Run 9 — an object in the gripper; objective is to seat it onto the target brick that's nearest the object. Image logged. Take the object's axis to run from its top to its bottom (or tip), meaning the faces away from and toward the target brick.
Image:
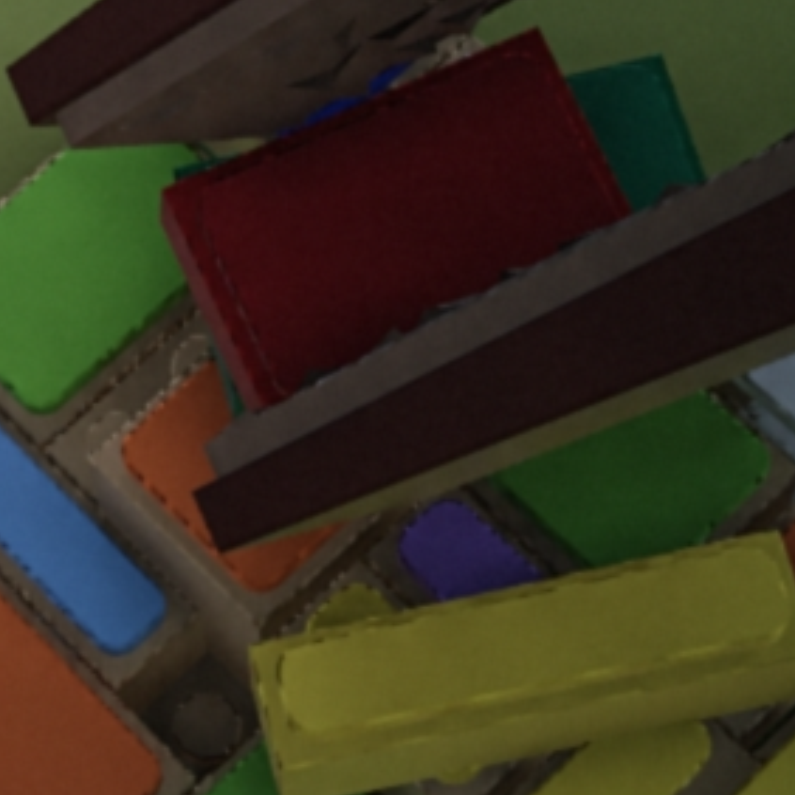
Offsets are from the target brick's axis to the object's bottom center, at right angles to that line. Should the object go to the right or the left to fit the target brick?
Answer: It should go to the right.
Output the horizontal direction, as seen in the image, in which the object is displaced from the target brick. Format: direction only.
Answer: left
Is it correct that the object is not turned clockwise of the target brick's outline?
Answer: Yes
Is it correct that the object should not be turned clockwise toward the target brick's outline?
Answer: No
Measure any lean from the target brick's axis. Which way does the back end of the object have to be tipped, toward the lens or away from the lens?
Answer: Away from the lens
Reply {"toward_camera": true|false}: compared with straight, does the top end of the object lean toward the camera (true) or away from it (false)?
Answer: {"toward_camera": true}
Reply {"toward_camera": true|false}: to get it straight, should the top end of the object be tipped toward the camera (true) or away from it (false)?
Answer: {"toward_camera": false}
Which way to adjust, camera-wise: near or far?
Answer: Far.
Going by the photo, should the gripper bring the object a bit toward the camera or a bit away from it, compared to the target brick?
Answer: A bit away from the camera, 5.8 mm.
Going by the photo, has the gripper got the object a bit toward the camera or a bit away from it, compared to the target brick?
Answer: A bit toward the camera, 5.8 mm.
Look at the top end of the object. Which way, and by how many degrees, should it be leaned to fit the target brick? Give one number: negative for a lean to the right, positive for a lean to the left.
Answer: +4.8°
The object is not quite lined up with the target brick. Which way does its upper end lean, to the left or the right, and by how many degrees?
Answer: To the right, 4.8°
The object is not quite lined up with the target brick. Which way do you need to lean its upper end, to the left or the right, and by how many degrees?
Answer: To the left, 4.8°
